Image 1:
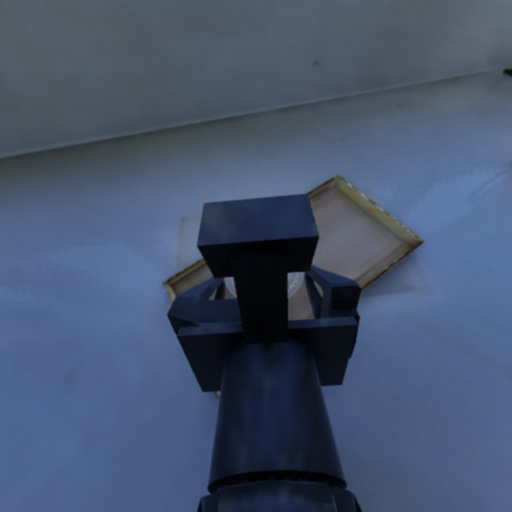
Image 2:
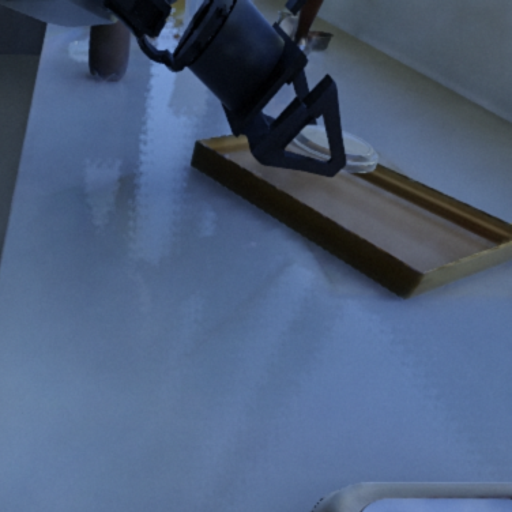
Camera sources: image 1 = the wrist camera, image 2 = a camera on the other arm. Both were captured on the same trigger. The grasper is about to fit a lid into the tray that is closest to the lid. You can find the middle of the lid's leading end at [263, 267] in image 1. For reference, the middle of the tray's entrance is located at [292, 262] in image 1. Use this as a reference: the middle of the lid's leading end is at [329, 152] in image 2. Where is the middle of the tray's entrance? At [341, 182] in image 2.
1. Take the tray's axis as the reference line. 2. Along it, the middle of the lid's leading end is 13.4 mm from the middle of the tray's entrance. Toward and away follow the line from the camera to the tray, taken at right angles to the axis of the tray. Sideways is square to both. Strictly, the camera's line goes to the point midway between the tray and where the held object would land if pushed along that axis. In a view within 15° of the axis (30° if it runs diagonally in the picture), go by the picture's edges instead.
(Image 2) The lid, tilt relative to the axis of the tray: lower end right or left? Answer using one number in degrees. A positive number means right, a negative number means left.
-6
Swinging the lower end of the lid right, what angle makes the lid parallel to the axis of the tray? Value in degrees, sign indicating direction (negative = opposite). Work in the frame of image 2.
+6
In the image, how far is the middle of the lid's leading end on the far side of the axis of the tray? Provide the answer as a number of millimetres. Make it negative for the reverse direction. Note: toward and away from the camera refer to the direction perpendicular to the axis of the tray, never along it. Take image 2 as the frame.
+27.5
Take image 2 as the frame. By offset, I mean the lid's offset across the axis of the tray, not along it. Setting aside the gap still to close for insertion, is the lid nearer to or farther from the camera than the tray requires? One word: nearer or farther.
farther
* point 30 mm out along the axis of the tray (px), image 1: [294, 250]
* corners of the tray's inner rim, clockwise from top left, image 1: [165, 283], [337, 175], [422, 240], [220, 398]
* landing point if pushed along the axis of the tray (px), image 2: [322, 167]
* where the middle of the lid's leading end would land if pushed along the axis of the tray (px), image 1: [263, 271]
